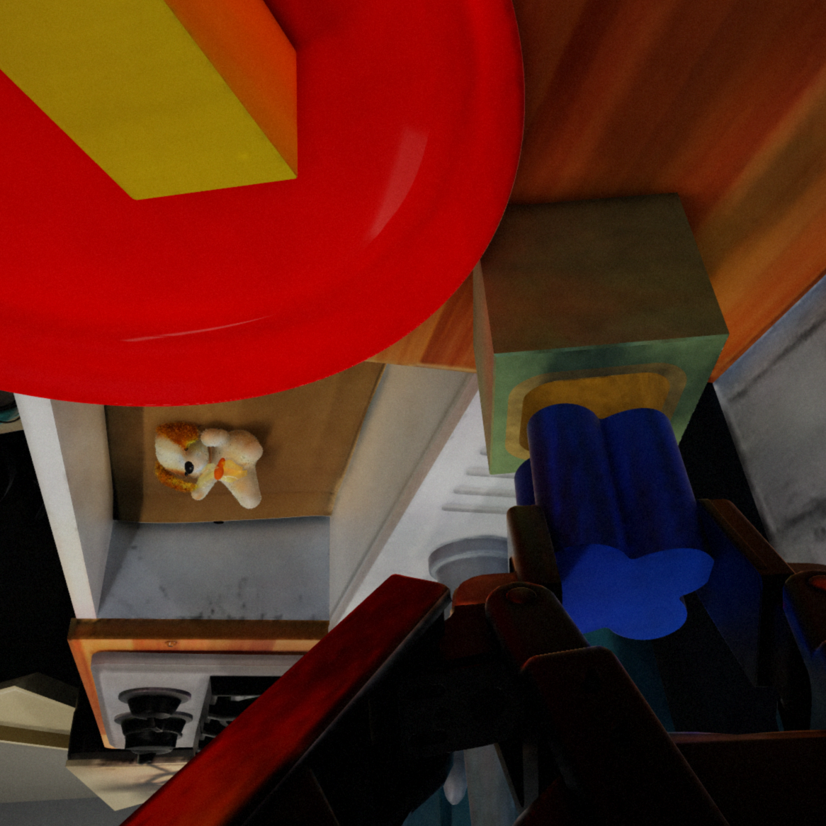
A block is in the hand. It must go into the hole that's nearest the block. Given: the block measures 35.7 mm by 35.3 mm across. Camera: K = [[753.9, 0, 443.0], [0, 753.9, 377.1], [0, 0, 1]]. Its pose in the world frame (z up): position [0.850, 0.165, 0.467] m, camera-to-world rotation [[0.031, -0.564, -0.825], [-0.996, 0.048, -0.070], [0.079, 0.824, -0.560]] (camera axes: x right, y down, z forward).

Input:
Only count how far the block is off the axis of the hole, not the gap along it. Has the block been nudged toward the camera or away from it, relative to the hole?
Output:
Toward it

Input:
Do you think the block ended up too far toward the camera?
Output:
Yes

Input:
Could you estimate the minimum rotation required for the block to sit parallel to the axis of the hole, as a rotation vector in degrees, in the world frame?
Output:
[5, -14, 0]

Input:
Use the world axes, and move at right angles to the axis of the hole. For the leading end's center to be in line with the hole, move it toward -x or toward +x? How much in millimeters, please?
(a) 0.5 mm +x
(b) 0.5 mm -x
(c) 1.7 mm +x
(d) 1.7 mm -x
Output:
d

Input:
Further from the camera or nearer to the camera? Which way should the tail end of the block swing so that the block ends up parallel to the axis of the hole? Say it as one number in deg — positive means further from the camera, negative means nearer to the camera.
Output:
+14

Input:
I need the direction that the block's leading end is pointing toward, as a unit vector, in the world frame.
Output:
[-0.23, -0.08, -0.97]

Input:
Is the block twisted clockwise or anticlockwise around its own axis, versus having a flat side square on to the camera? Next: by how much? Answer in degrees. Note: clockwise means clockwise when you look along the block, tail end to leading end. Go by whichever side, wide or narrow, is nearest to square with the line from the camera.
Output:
20° clockwise

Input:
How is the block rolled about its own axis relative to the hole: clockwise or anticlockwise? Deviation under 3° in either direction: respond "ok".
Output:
Clockwise

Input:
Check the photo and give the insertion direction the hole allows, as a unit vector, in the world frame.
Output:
[0.00, 0.00, -1.00]

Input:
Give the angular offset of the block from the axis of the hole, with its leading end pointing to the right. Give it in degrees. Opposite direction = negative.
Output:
0

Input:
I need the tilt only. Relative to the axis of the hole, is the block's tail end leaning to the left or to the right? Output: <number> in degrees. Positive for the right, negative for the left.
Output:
0

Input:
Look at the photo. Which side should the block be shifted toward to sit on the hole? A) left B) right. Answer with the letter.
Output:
B

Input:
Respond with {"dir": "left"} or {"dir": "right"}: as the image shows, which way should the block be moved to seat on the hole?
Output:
{"dir": "right"}

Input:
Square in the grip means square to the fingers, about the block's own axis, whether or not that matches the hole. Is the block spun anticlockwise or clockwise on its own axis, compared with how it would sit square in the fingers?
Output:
Clockwise
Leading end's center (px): (590, 455)
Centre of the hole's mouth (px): (591, 416)
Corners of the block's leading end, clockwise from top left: (532, 399), (680, 409), (640, 504), (509, 496)
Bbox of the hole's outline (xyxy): [517, 369, 677, 456]
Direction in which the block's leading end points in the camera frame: [0.00, -0.67, 0.74]
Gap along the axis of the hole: 12.4 mm
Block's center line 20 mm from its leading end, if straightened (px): (606, 530)
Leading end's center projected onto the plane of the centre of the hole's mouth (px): (581, 413)
